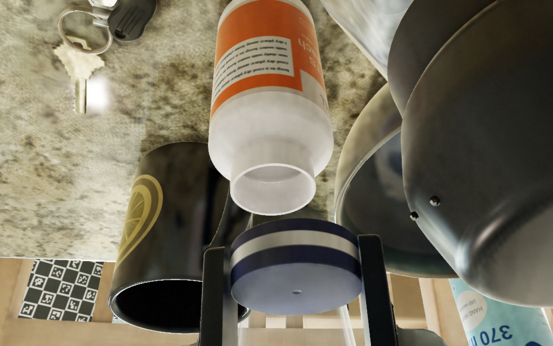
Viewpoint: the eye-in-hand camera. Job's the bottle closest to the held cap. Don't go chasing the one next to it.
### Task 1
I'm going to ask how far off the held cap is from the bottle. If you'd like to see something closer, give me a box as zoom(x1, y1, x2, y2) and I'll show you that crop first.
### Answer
zoom(180, 100, 410, 330)
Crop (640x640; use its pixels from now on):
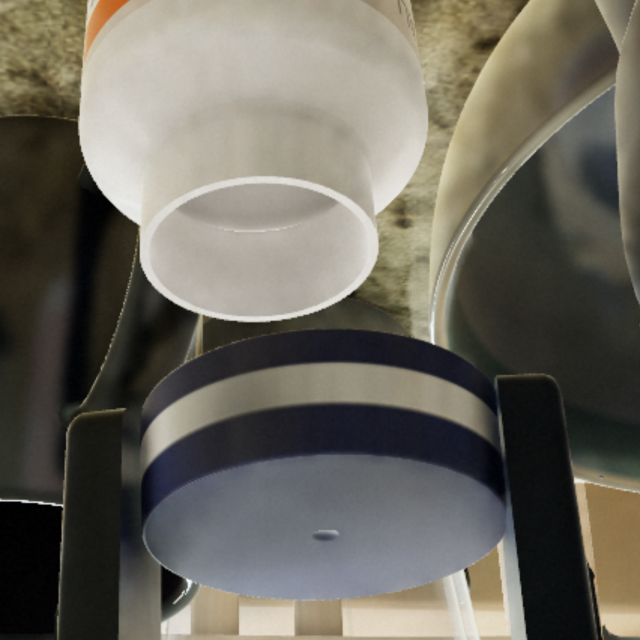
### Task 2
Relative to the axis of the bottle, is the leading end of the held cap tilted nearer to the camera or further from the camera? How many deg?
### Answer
1° nearer
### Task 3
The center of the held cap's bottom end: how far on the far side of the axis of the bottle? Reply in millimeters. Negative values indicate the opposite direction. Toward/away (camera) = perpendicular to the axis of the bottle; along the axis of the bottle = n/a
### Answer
-7.3
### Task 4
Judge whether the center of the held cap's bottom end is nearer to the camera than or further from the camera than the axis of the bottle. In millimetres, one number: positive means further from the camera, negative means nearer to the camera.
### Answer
-7.3
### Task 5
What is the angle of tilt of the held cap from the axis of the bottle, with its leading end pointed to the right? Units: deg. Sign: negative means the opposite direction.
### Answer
+1
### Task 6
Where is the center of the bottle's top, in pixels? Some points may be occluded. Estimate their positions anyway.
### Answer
(259,254)
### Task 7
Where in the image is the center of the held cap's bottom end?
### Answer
(319,421)
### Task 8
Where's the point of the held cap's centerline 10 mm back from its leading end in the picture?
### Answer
(324,505)
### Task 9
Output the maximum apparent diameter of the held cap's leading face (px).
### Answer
360
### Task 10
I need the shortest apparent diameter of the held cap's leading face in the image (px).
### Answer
171
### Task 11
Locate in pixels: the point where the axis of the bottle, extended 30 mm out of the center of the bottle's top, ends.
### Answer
(268,460)
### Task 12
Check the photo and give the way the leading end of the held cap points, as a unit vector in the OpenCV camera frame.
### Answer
[-0.03, -0.79, 0.61]
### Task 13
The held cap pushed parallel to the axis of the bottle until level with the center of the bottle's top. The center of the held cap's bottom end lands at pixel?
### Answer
(304,217)
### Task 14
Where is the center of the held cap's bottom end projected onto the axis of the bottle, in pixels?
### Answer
(268,455)
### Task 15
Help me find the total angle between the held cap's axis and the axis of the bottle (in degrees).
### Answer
2
